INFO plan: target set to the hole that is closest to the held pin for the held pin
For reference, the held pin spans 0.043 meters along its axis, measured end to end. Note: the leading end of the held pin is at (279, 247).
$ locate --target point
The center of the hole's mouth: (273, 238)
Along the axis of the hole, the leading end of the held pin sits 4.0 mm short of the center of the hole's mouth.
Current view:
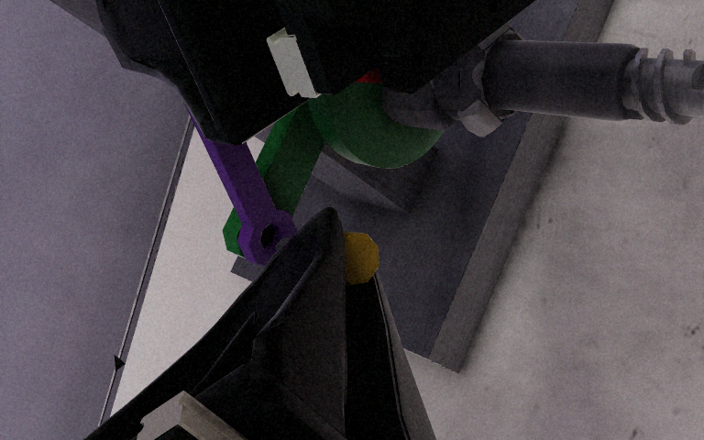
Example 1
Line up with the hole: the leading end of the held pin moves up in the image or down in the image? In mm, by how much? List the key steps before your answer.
Leading end at (279, 247), hole at (273, 238)
Gap along the axis ≈ 4.0 mm
Pushed straight in, it lands at (271, 244)
Its miss has a component of 6.6 px down in the image
Scale that way ≈ 3.22 px/mm
Offset = 6.6 / 3.22 = 2.0 mm
So: up, 2.0 mm
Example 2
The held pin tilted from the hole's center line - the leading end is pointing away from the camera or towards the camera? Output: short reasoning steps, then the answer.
If it were straight, the held pin would be seen about 41° from end-on
It's seen about 29° from end-on
Its tail end leans 41 - 29 = 12° towards the camera, so its leading end points away from the camera
So: away
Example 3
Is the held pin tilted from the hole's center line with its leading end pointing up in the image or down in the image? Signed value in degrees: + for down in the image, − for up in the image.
5
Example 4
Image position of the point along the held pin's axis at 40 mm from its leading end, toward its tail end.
(352, 258)
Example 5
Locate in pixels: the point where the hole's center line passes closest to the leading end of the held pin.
(281, 240)
